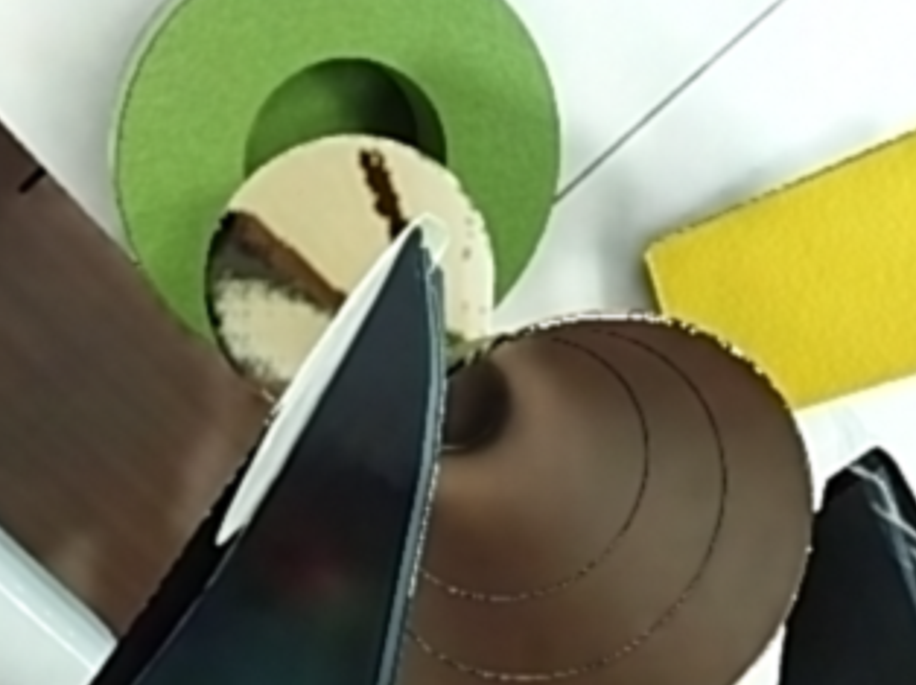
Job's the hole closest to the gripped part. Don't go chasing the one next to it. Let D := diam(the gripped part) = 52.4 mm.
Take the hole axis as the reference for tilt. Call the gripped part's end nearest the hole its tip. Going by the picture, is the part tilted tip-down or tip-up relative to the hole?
tip-down
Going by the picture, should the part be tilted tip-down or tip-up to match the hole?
tip-up
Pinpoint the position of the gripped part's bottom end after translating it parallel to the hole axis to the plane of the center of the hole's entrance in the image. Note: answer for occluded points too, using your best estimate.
[261, 188]
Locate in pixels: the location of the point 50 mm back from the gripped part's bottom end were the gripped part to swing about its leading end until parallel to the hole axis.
[431, 365]
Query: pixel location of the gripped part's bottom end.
[351, 282]
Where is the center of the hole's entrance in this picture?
[347, 161]
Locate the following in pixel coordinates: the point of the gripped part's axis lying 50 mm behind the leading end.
[410, 350]
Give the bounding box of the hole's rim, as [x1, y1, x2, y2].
[244, 58, 446, 262]
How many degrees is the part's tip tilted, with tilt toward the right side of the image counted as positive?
3°
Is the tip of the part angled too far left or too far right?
Too far right
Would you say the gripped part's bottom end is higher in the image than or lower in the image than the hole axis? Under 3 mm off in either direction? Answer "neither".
Lower
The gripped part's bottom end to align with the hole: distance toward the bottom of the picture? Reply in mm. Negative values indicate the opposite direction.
-5.1
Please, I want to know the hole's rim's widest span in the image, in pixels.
209 px
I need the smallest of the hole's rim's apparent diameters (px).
199 px
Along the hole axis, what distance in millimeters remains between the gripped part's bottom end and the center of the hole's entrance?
Can't tell exactly at this size: about 94 to 127 mm. A closer look would help.
